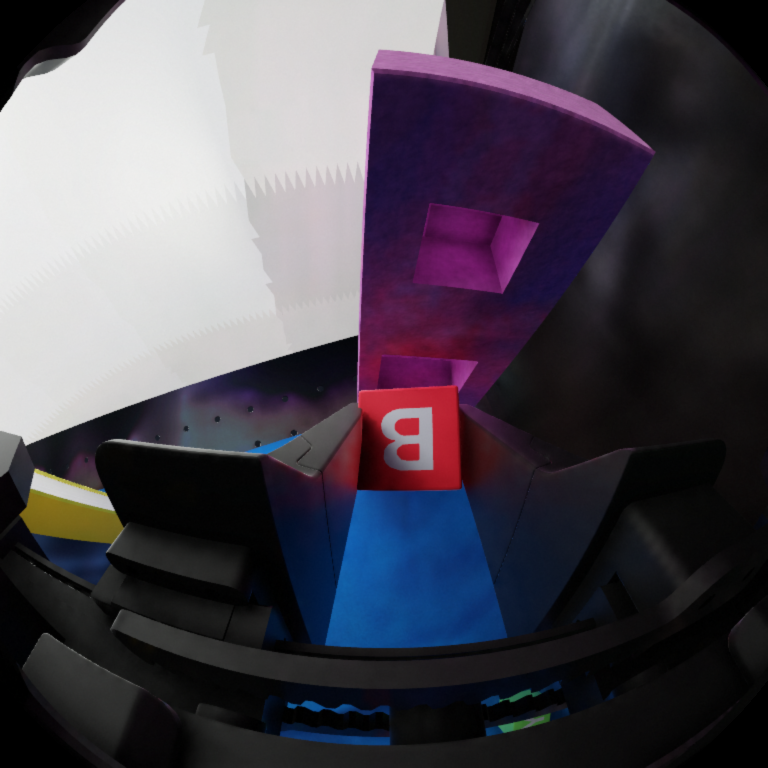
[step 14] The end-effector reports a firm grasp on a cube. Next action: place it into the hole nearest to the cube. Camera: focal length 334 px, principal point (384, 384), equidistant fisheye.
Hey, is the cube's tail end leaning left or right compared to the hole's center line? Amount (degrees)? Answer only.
0 degrees

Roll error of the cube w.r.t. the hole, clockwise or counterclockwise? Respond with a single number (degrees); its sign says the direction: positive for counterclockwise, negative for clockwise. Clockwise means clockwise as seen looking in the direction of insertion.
16

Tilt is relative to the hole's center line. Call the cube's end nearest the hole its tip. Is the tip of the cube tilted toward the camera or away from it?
toward

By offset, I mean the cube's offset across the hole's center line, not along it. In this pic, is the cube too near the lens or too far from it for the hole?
Too near

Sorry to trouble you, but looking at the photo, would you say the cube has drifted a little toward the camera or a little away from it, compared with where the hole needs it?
toward

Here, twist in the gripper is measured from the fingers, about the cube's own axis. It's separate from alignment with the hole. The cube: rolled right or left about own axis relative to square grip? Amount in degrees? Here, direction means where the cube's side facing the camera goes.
13 degrees left

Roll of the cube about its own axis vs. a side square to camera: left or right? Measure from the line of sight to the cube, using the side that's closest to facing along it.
left

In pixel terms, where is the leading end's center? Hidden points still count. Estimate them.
(413, 400)

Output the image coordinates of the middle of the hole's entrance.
(422, 379)

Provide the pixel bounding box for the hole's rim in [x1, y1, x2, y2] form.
[376, 354, 478, 399]

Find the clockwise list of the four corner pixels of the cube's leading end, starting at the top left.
(358, 389), (458, 384), (457, 409), (379, 412)

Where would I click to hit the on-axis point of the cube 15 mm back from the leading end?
(413, 445)

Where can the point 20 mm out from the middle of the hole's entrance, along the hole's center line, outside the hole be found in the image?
(423, 433)

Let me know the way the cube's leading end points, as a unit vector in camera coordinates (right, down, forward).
[0.01, -0.95, 0.32]

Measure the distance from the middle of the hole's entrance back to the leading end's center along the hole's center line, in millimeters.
9.4

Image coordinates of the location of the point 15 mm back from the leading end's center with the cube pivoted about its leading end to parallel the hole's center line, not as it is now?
(413, 444)

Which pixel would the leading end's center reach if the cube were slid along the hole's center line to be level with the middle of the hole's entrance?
(413, 375)
